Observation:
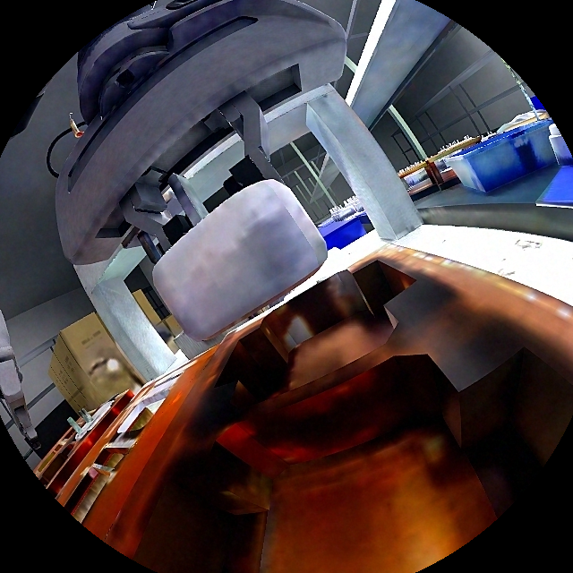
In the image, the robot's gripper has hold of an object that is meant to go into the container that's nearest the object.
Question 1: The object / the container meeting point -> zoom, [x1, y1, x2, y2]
[170, 200, 510, 540]
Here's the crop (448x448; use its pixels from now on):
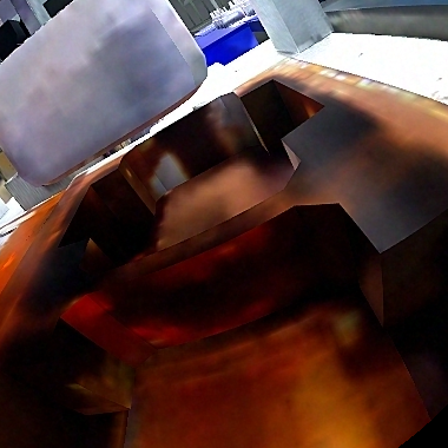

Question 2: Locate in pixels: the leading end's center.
[135, 115]

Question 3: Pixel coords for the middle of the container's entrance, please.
[177, 158]

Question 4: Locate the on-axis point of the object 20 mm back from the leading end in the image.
[102, 65]

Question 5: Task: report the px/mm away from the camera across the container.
1.1

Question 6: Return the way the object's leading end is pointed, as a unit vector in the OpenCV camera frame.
[0.55, 0.83, 0.12]

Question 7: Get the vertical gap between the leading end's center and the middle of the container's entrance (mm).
19.9

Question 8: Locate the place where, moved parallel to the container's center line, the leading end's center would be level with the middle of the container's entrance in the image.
[167, 162]

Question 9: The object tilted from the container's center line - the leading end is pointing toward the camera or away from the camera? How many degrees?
4.1° toward

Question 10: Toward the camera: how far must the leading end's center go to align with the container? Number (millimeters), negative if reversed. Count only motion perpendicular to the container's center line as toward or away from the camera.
2.3
